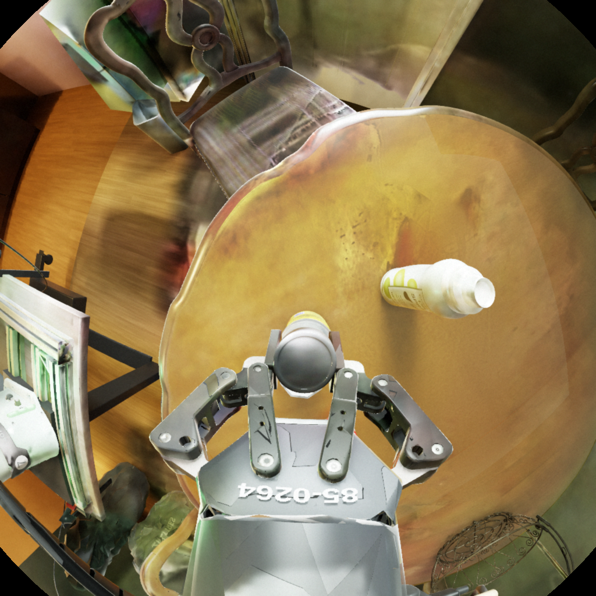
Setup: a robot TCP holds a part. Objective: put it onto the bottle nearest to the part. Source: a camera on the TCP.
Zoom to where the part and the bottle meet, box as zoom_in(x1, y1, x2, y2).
zoom_in(240, 300, 390, 450)
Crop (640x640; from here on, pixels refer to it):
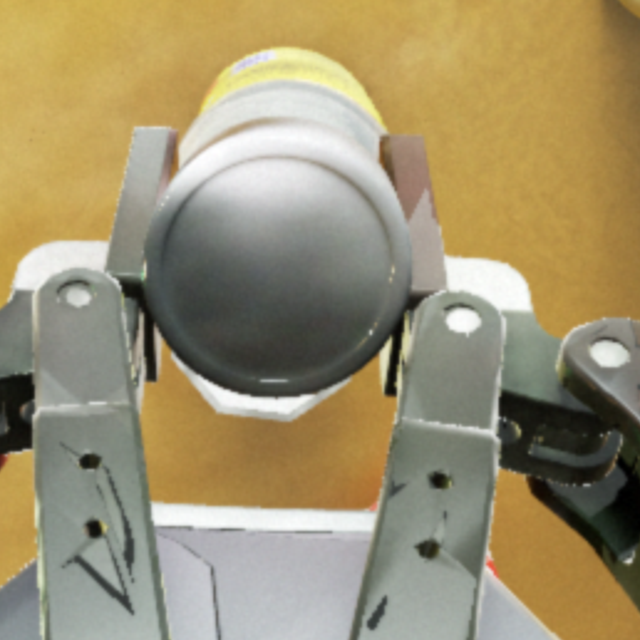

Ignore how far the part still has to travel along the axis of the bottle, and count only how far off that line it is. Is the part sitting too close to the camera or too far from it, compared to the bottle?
Too close

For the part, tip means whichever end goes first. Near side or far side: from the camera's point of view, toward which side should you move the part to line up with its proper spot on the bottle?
Far side

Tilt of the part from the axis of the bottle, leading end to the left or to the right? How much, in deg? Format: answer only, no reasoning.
0°

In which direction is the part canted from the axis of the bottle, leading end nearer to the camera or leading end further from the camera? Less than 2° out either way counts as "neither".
neither
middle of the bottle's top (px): (265, 336)
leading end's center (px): (279, 236)
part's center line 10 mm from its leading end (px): (278, 256)
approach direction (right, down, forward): [0.04, -0.05, 1.00]
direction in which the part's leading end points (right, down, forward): [0.05, -0.05, 1.00]
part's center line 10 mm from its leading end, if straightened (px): (278, 256)
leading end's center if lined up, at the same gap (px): (263, 359)
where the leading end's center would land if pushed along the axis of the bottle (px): (280, 220)
